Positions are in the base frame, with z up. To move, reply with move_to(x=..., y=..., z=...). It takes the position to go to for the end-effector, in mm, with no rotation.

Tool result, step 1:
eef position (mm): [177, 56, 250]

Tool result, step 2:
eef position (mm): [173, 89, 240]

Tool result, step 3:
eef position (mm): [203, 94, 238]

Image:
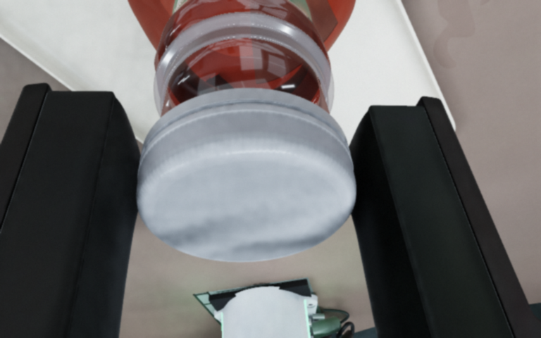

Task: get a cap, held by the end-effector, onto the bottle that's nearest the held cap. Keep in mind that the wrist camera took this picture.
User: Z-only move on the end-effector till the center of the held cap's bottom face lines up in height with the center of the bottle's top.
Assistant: move_to(x=203, y=94, z=233)

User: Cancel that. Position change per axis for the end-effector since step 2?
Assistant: [30, 5, -2]
